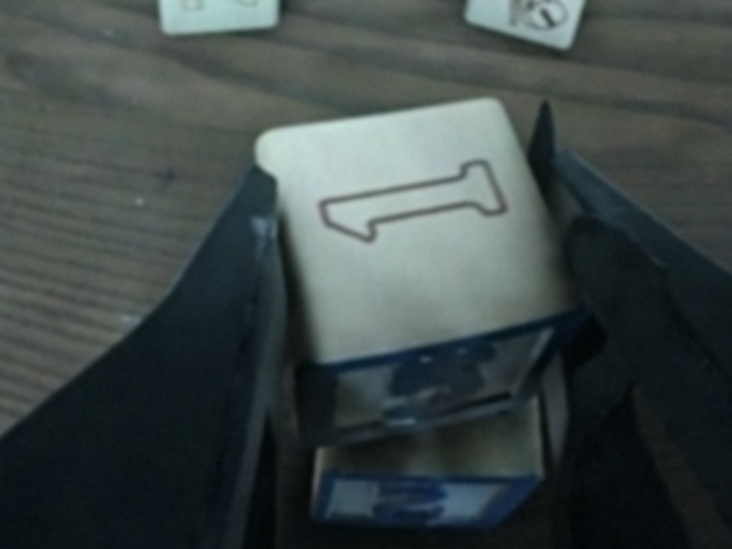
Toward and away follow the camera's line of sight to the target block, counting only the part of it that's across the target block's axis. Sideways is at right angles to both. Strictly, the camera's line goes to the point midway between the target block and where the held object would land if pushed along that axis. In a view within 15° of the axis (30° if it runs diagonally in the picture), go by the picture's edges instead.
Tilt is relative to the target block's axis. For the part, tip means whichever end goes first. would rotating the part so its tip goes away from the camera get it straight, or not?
no
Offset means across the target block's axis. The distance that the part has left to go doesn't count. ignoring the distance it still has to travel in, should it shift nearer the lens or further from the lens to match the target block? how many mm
nearer the lens, 1.9 mm
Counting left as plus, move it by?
-7.8 mm
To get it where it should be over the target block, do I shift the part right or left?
right
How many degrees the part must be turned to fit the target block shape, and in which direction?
15° clockwise
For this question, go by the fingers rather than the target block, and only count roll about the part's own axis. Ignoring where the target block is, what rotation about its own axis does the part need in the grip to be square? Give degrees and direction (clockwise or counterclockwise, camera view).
10° clockwise
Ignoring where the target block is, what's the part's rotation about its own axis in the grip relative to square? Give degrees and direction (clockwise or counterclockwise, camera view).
10° counterclockwise
